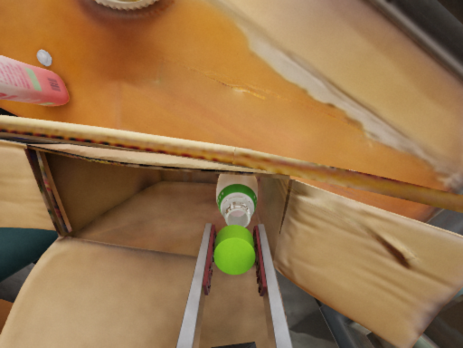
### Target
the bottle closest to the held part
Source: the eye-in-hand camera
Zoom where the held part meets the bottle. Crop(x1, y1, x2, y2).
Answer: crop(170, 170, 270, 270)
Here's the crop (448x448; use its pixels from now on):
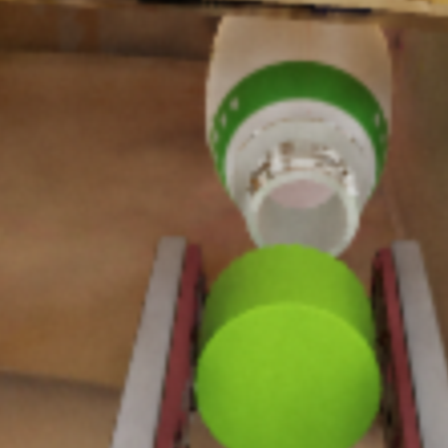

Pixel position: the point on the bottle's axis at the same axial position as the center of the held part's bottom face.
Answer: (306, 308)

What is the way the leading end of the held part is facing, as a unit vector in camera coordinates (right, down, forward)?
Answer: [0.02, -0.17, 0.99]

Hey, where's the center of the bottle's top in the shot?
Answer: (302, 220)

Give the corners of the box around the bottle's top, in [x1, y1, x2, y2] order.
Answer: [247, 171, 357, 266]

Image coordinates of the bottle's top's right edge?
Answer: (358, 219)

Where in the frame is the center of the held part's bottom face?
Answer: (287, 322)

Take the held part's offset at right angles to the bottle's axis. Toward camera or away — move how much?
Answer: 3.1 mm toward the camera.

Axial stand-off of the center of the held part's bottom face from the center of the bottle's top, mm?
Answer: 26.4 mm

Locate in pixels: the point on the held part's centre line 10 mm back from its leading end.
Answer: (287, 361)

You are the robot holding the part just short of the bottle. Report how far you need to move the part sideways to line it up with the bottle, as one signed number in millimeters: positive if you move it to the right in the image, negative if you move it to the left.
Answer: +3.4 mm

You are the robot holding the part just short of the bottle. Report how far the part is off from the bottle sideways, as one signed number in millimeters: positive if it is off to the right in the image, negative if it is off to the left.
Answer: -3.4 mm

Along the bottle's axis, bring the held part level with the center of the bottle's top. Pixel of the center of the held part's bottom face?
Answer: (287, 232)

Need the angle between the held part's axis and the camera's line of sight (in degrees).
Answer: 36

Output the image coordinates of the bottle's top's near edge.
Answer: (301, 170)

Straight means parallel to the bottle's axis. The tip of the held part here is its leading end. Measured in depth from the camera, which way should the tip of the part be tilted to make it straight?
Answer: Toward the camera

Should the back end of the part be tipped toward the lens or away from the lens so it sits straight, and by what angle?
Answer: Away from the lens, 8°

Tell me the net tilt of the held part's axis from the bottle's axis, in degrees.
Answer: 8

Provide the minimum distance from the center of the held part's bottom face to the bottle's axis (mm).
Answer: 4.7
